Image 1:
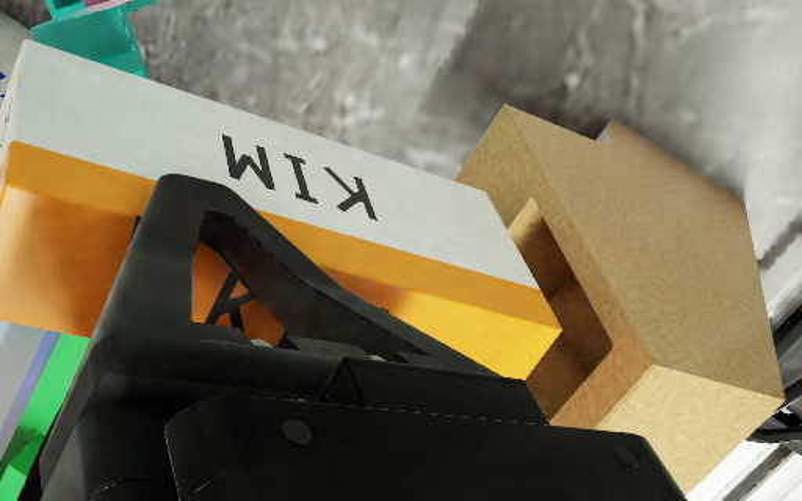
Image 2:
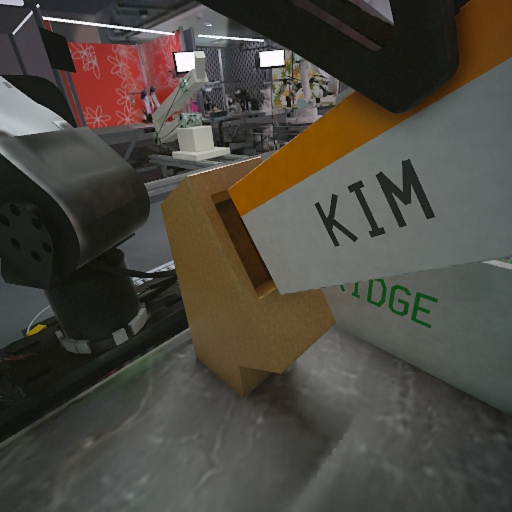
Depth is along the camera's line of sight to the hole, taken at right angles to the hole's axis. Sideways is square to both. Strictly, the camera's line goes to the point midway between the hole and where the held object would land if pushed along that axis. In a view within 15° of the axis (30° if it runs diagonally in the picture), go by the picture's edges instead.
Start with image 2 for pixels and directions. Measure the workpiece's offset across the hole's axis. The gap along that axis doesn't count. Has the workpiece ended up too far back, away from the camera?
Yes

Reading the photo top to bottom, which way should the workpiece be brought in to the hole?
Toward the top

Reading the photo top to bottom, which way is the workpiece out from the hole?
Toward the bottom

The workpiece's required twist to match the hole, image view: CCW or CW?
CW
